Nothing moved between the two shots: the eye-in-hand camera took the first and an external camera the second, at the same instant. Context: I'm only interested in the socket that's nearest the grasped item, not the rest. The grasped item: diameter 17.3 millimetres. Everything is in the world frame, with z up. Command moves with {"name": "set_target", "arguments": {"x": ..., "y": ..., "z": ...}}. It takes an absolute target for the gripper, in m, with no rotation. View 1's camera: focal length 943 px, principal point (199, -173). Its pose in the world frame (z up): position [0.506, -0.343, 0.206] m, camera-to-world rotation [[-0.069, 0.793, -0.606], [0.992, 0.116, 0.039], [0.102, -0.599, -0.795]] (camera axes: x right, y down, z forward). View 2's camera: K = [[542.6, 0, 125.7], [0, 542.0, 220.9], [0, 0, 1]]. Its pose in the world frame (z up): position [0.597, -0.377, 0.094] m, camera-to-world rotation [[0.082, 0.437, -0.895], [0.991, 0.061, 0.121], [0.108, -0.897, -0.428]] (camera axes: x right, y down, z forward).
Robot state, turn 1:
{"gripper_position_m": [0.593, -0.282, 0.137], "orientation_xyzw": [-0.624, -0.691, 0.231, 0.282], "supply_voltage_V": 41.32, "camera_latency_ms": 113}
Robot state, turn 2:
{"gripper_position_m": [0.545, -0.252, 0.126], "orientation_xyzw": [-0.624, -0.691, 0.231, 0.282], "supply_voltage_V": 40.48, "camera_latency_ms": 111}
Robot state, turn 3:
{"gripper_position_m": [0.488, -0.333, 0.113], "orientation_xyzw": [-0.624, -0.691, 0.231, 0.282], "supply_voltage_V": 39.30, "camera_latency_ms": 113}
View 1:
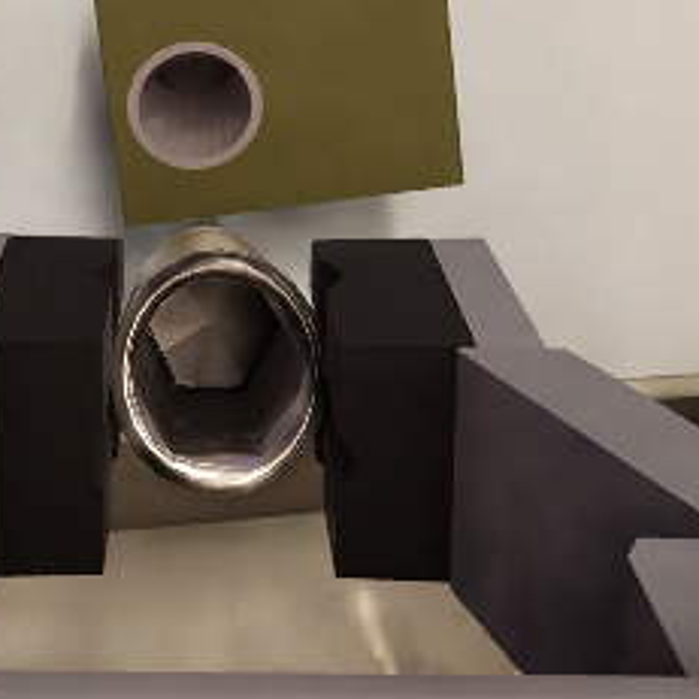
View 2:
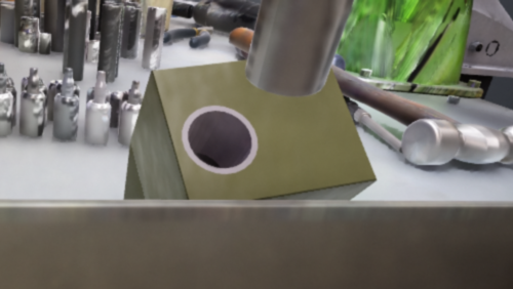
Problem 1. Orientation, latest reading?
[-0.624, -0.691, 0.231, 0.282]

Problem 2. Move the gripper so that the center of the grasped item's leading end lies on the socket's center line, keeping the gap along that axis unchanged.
{"name": "set_target", "arguments": {"x": 0.482, "y": -0.334, "z": 0.118}}

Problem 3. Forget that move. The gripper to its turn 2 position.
{"name": "set_target", "arguments": {"x": 0.545, "y": -0.252, "z": 0.126}}

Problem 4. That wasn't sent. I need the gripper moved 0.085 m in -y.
{"name": "set_target", "arguments": {"x": 0.488, "y": -0.418, "z": 0.113}}
